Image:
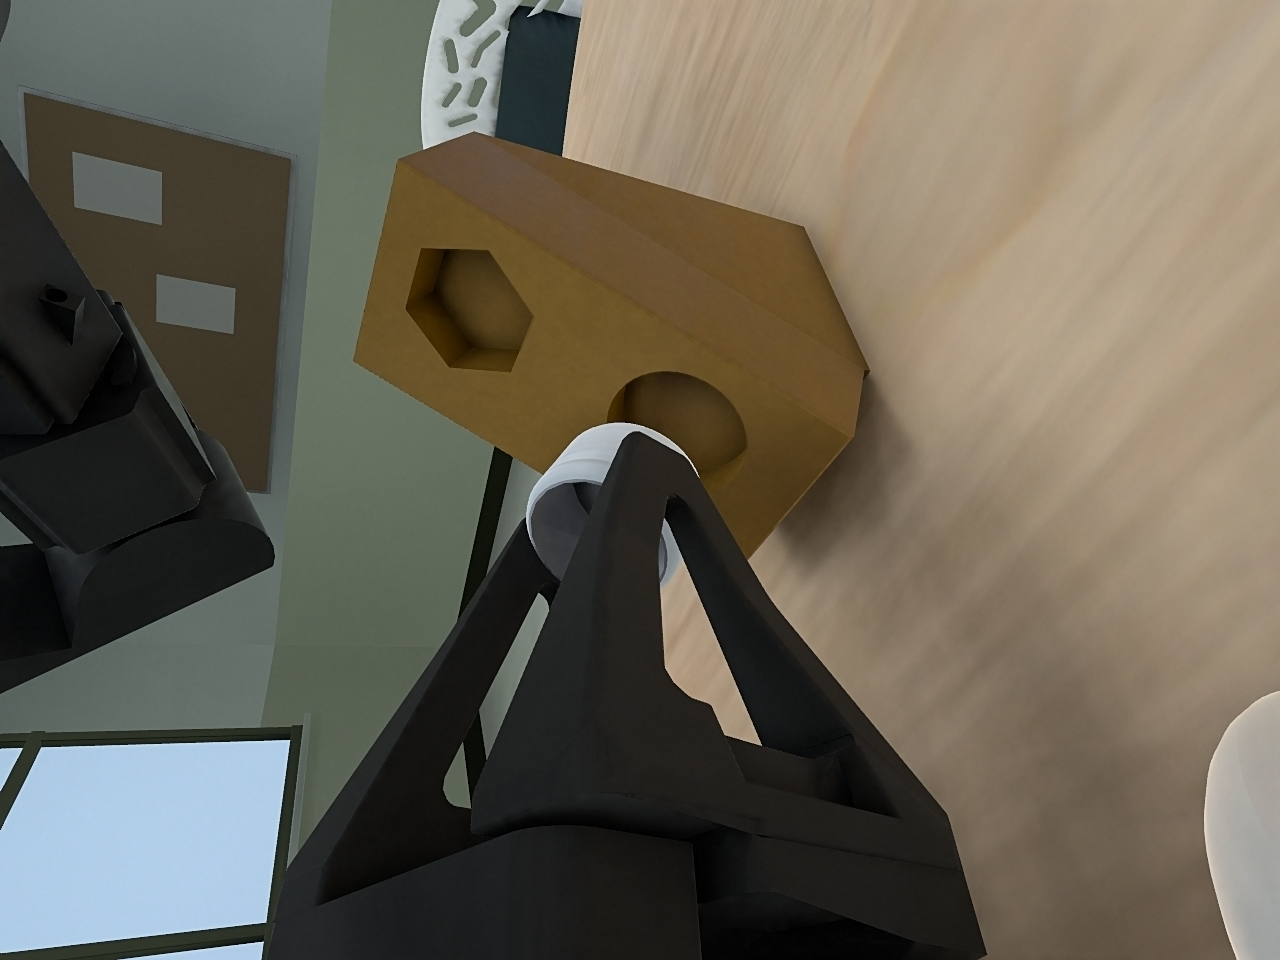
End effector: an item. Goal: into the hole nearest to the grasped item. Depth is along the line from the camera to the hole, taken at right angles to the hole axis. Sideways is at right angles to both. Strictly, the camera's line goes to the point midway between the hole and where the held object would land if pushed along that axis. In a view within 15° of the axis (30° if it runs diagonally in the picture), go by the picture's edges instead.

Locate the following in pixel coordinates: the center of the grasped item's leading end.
[634, 485]
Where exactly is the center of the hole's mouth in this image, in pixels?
[674, 437]
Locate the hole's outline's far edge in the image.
[647, 486]
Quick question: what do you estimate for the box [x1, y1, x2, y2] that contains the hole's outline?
[606, 371, 746, 497]
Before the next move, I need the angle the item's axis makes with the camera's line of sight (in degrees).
38.4°
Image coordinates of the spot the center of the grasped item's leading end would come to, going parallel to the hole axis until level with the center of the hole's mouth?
[665, 431]
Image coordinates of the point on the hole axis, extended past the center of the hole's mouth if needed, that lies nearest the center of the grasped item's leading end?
[645, 492]
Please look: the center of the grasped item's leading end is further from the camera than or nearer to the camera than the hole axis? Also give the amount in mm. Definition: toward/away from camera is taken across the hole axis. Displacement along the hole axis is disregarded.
nearer, 0.1 mm
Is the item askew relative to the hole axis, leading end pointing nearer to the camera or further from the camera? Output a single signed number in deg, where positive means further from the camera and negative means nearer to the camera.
+1.1
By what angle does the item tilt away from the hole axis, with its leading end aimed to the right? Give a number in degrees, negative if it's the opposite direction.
+2.6
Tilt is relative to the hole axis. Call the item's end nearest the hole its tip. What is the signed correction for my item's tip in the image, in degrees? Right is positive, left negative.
-2.6°
